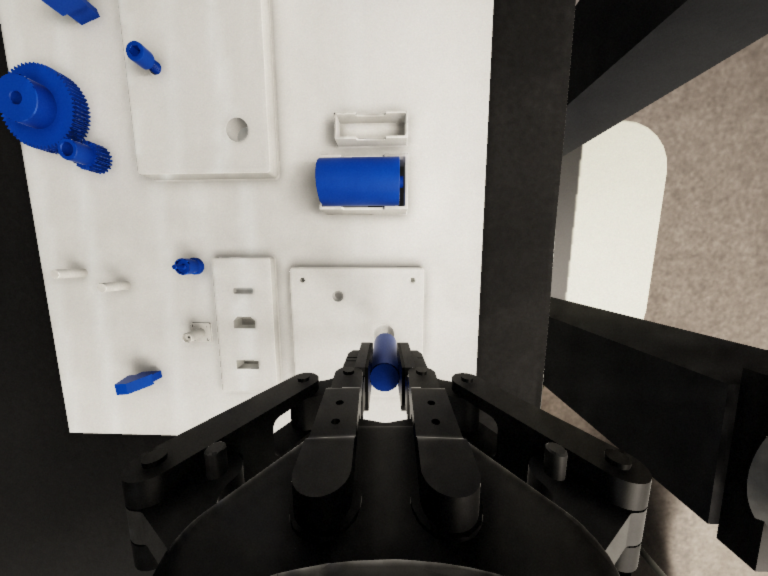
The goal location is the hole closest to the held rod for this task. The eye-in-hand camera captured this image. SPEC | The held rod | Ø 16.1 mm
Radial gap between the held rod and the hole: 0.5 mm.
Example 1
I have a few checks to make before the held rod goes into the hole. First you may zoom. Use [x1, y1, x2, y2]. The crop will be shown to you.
[330, 300, 430, 400]
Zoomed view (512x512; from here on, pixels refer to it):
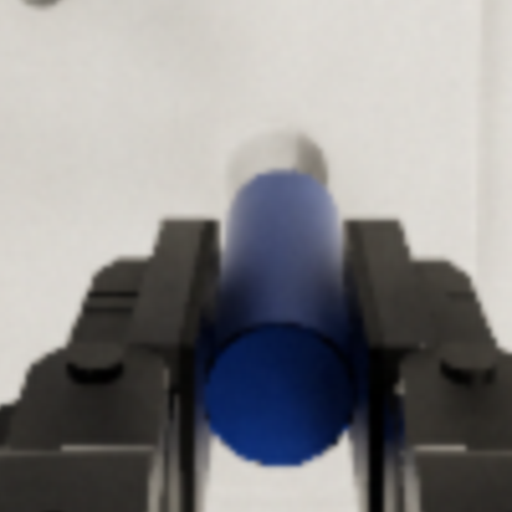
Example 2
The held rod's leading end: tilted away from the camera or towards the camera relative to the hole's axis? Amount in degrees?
towards, 1°
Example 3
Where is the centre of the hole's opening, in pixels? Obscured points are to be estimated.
[274, 176]
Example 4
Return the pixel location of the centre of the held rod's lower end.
[283, 223]
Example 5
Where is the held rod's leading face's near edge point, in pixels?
[289, 168]
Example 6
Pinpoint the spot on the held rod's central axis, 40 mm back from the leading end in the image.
[280, 355]
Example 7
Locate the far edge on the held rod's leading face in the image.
[277, 277]
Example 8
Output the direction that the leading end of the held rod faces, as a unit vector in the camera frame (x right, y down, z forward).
[0.01, -0.14, 0.99]
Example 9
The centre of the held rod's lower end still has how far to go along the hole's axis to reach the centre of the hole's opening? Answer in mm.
Unclear at this size: about 18 to 40 mm. A closer look would settle it.
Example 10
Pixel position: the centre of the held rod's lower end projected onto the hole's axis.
[267, 234]
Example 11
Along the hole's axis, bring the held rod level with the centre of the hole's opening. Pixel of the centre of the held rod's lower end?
[288, 166]
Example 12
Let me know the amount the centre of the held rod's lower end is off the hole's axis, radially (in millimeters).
2.8 mm
